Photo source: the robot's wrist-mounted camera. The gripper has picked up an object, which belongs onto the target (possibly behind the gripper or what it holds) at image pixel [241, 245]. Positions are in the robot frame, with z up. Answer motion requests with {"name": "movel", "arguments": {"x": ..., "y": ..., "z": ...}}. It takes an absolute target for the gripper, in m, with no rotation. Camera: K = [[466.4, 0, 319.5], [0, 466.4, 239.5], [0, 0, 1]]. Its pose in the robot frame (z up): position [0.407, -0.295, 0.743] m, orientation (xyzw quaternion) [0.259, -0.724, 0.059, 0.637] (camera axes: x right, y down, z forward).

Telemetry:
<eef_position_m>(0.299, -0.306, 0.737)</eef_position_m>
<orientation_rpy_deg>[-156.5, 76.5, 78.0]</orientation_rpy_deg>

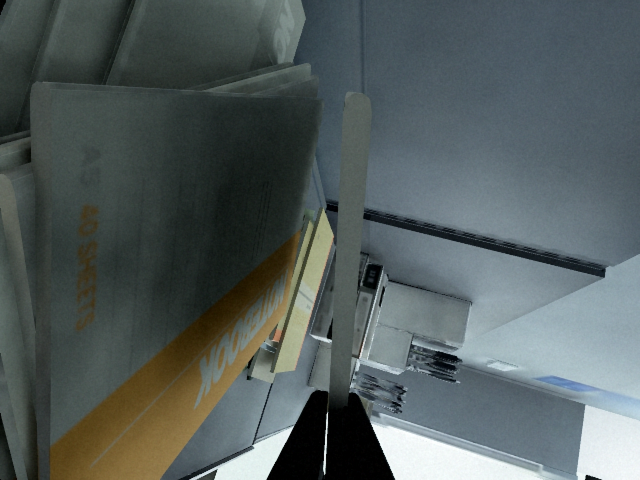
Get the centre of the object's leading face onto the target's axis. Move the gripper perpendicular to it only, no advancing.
{"name": "movel", "arguments": {"x": 0.304, "y": -0.304, "z": 0.737}}

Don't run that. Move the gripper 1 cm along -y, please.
{"name": "movel", "arguments": {"x": 0.299, "y": -0.316, "z": 0.737}}
